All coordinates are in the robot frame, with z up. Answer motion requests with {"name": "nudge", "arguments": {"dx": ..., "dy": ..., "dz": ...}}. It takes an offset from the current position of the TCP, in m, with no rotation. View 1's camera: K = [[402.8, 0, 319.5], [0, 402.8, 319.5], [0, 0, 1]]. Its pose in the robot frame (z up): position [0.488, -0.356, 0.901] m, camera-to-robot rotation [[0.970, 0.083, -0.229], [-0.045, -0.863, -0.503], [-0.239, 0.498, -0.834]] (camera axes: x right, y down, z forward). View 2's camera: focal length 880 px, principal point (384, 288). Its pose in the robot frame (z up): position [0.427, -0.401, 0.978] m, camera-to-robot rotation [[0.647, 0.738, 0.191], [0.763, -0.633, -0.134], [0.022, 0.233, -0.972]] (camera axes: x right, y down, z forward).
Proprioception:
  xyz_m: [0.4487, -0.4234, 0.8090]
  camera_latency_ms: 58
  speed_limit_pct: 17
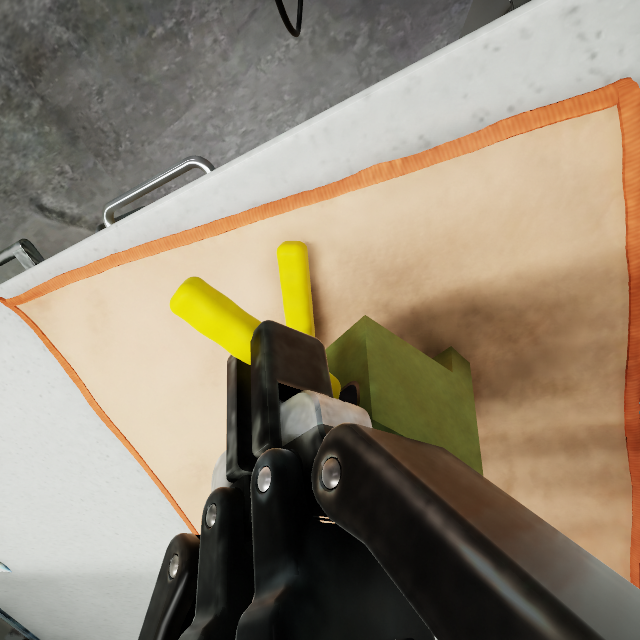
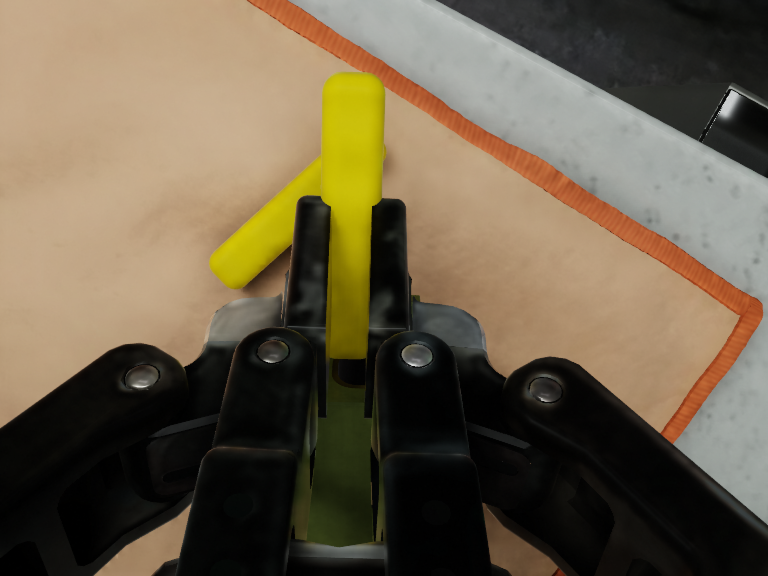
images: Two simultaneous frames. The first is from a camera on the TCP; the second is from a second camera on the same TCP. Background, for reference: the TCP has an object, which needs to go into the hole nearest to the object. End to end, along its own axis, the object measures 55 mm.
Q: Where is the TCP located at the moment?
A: [0.4487, -0.4234, 0.8090]
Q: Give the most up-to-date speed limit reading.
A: 17%
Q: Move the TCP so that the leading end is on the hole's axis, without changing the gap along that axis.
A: {"name": "nudge", "arguments": {"dx": 0.0037, "dy": 0.0024, "dz": 0.0040}}
